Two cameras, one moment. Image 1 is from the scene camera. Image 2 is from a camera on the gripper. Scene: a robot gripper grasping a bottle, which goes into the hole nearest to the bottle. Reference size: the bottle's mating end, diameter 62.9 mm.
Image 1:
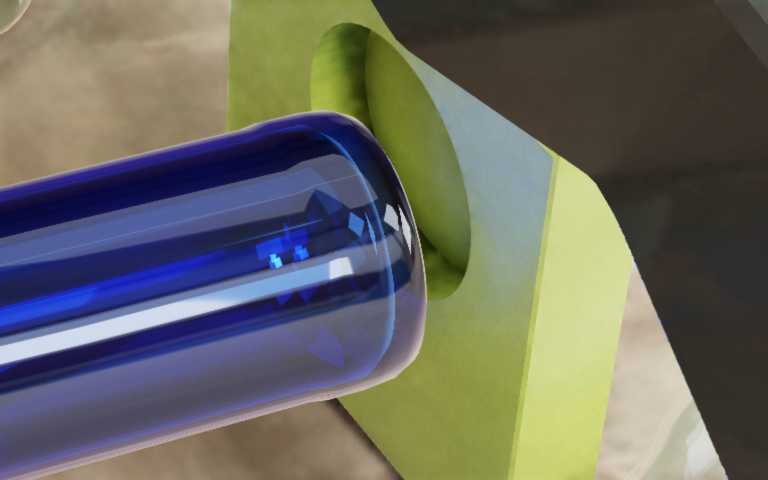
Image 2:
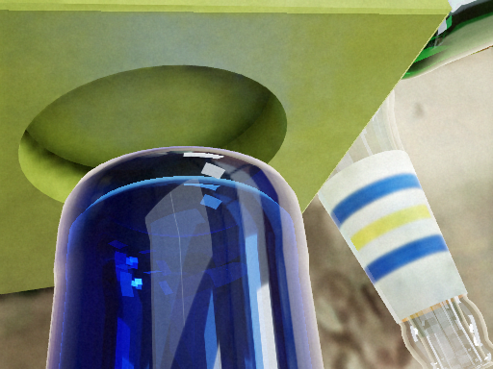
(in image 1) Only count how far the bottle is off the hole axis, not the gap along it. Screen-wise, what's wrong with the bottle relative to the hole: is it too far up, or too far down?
It's too far down on the screen.
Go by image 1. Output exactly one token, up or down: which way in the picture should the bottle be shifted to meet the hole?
up
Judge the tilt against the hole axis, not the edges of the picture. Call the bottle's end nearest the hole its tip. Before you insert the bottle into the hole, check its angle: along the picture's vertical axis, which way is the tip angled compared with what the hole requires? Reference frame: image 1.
Down
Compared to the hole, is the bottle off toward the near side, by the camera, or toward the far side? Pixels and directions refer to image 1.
Toward the far side, 7.1 mm.
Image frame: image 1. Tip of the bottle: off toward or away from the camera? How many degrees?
Toward, 5°
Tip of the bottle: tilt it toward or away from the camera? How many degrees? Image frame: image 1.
Away, 5°
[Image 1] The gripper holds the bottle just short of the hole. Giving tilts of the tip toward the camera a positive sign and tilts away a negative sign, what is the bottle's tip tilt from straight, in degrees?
+5°
